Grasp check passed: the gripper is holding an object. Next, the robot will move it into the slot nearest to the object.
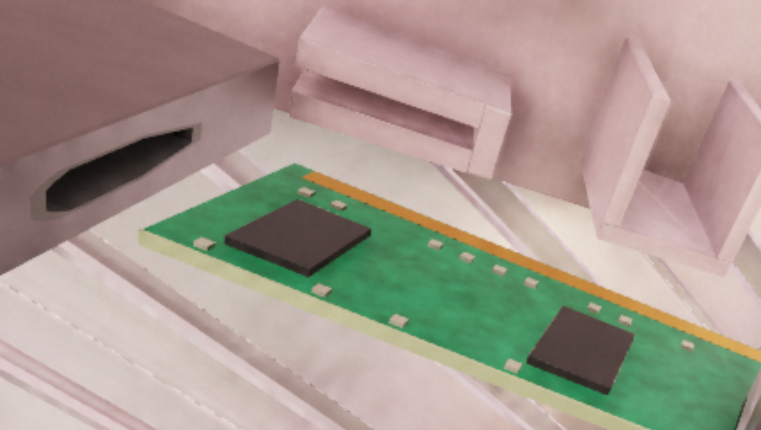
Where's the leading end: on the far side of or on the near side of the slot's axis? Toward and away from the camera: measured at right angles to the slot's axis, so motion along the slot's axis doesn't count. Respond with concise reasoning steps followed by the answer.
Leading end at (226, 198), slot at (128, 164)
Gap along the axis ≈ 18.2 mm
Pushed straight in, it lands at (50, 129)
Its miss has a component of 84.1 px to the near side
Scale that way ≈ 5.51 px/mm
Offset = 84.1 / 5.51 = 15.3 mm
=> near side
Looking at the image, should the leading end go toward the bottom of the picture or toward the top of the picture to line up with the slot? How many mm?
down, 0.5 mm
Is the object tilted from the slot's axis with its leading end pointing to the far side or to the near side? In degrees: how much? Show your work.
If it were straight, the object would be seen about 67° from end-on
It's seen about 60° from end-on
Its tail end leans 67 - 60 = 7° to the near side, so its leading end points to the far side
=> far side, 7°
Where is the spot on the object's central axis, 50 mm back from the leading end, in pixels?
(648, 366)
